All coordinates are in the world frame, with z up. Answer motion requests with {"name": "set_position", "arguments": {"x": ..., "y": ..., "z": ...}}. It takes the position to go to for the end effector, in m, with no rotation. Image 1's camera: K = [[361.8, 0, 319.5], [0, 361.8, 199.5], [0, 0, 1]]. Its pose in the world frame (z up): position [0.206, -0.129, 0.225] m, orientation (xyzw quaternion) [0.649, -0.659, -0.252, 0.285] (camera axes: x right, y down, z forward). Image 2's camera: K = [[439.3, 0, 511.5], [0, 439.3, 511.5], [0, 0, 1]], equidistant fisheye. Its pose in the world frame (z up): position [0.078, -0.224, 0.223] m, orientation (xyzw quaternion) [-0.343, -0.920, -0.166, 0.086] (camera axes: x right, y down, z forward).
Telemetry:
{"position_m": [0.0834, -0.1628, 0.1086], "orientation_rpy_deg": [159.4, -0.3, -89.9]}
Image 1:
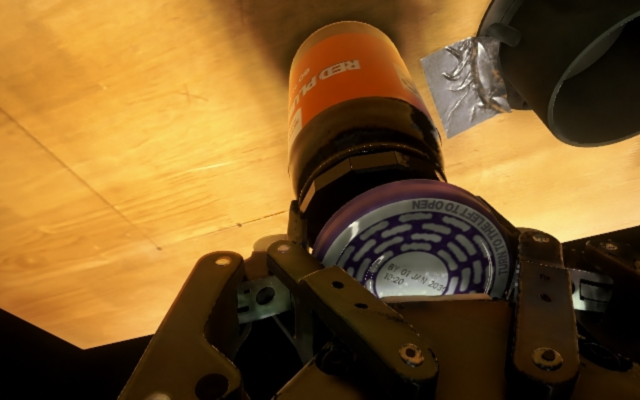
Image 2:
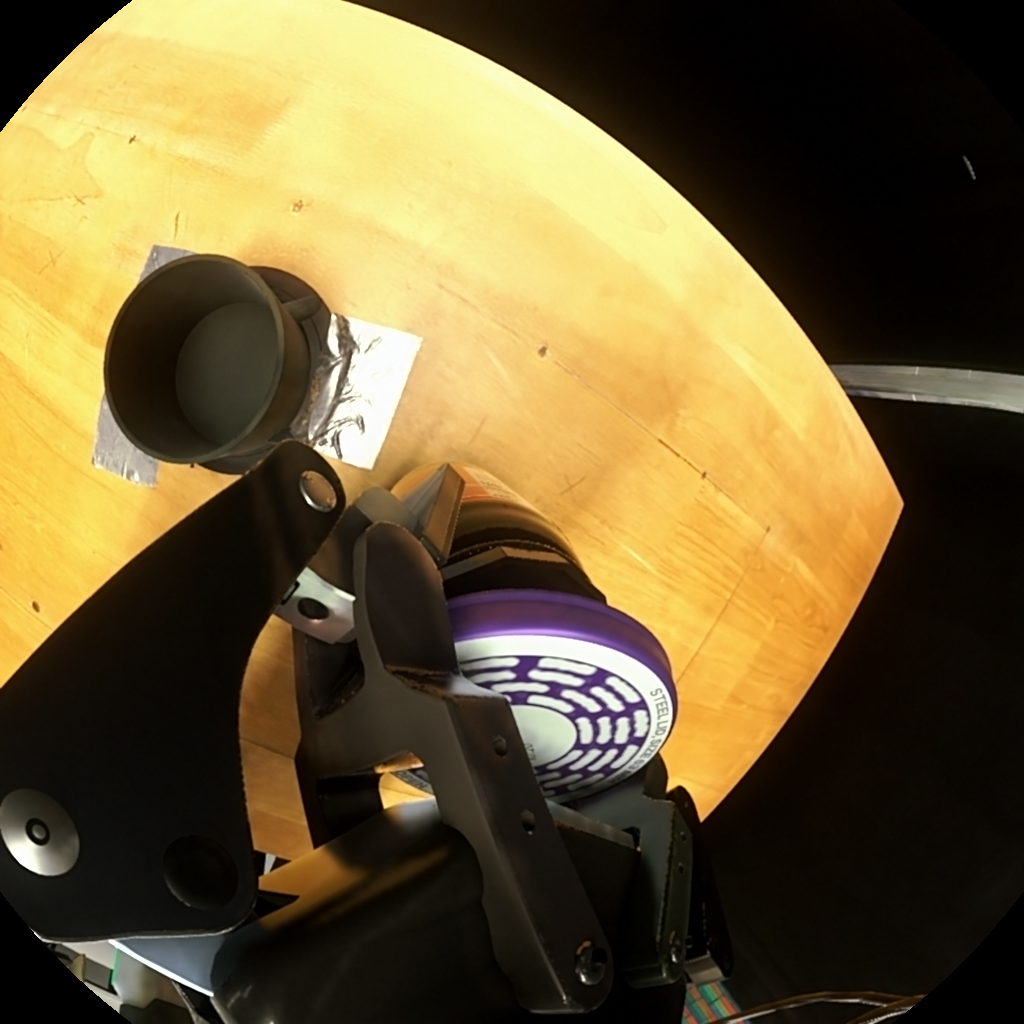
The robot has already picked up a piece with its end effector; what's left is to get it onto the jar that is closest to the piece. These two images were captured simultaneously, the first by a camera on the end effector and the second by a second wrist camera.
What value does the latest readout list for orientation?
[159.4, -0.3, -89.9]
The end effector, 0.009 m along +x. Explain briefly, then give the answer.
Now at [0.0834, -0.1628, 0.1086]
Move by [0.0090, 0.0000, 0.0000]
x: 0.0834 + 0.0090 = 0.0924
y: -0.1628 + 0.0000 = -0.1628
z: 0.1086 + 0.0000 = 0.1086
Final answer: {"name": "set_position", "arguments": {"x": 0.0924, "y": -0.1628, "z": 0.1086}}
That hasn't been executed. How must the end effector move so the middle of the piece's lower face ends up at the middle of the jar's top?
{"name": "set_position", "arguments": {"x": 0.0816, "y": -0.1567, "z": 0.0860}}
